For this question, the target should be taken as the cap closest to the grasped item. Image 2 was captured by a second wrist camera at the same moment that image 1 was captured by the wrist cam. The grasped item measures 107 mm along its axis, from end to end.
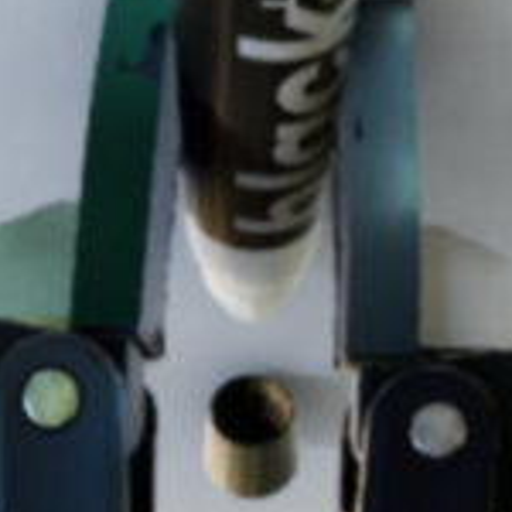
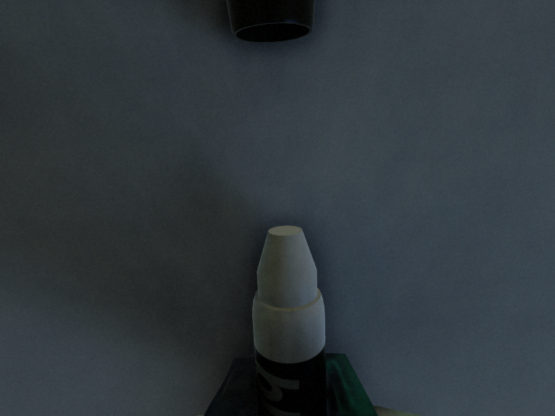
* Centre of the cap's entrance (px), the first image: (251, 409)
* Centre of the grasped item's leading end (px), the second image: (285, 230)
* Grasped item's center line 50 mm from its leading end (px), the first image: (259, 77)
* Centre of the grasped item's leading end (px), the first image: (250, 299)

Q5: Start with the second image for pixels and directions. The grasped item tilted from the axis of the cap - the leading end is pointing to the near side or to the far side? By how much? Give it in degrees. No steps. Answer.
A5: Far side, 5°

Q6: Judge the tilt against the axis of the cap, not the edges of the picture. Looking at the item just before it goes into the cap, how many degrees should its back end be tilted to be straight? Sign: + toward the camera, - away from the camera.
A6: -5°
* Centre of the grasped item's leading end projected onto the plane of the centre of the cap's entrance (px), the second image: (273, 30)
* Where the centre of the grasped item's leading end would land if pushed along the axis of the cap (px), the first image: (249, 420)
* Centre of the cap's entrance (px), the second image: (272, 33)
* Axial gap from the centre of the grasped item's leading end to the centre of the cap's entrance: 41 mm

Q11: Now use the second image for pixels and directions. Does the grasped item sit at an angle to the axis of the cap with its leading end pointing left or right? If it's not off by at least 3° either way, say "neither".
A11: neither

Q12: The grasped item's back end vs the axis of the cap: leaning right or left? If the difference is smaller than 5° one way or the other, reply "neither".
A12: neither
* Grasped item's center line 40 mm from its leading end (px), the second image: (291, 376)
